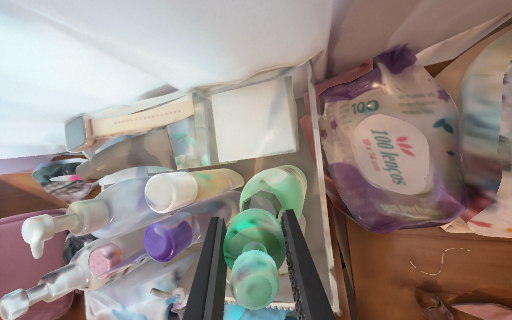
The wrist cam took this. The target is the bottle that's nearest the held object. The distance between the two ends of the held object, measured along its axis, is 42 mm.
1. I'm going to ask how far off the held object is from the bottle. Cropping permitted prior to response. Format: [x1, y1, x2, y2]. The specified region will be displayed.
[150, 150, 300, 300]
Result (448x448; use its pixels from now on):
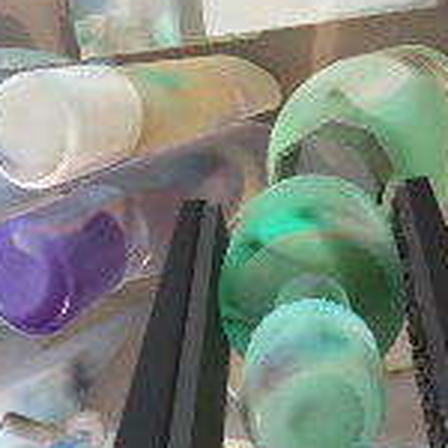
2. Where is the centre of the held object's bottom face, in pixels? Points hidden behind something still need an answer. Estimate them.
(312, 253)
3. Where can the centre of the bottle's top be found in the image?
(325, 191)
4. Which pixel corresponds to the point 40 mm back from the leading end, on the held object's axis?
(312, 407)
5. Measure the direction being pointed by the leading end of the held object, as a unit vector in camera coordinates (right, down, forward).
[0.00, -0.11, 0.99]
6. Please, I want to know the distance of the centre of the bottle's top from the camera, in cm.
13.1 cm
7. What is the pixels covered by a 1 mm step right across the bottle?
4.2
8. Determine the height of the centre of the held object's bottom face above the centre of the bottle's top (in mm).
13.7 mm
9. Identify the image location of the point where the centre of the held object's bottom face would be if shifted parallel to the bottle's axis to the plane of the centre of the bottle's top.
(331, 229)
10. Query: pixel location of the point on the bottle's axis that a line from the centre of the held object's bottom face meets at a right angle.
(306, 210)
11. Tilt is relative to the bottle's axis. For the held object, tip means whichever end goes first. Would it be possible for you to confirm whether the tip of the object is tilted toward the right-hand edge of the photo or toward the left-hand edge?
It is tilted toward the left-hand edge.
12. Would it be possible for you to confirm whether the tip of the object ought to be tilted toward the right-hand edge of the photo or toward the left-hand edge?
It ought to be tilted toward the right-hand edge.
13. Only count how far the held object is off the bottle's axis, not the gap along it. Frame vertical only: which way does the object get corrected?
Toward the top
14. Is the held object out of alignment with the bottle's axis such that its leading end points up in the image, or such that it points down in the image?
up
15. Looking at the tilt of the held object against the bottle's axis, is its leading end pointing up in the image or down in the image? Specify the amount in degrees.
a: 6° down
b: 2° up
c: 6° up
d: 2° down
c
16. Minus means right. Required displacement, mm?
1.4 mm
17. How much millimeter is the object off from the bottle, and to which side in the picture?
1.4 mm to the right
